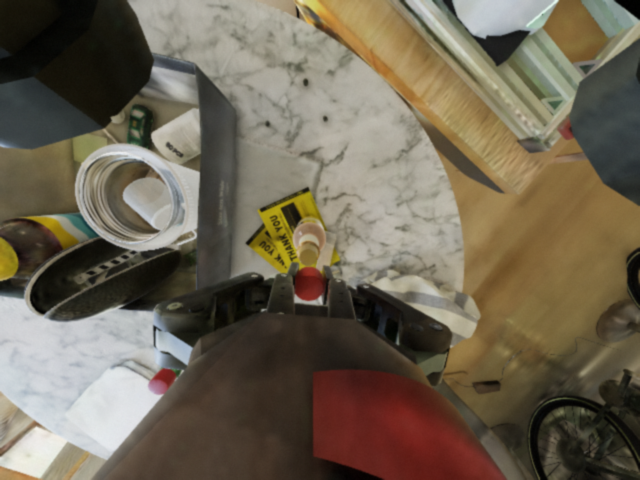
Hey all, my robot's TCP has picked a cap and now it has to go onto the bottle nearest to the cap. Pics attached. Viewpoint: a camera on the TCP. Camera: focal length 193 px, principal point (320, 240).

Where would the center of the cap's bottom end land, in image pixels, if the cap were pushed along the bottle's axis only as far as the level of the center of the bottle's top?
(309, 264)

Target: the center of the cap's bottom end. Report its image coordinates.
(309, 278)

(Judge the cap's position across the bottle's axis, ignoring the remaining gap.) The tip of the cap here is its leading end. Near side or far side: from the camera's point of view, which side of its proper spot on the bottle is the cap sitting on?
Far side

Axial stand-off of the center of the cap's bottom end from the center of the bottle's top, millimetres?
Can't tell exactly from this far: probably 22 to 43 mm. A closer look would settle it.

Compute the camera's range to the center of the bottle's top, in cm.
20.0 cm

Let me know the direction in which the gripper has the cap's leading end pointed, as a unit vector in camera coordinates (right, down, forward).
[-0.03, -0.35, 0.93]

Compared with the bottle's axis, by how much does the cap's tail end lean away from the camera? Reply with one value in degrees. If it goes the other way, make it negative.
8
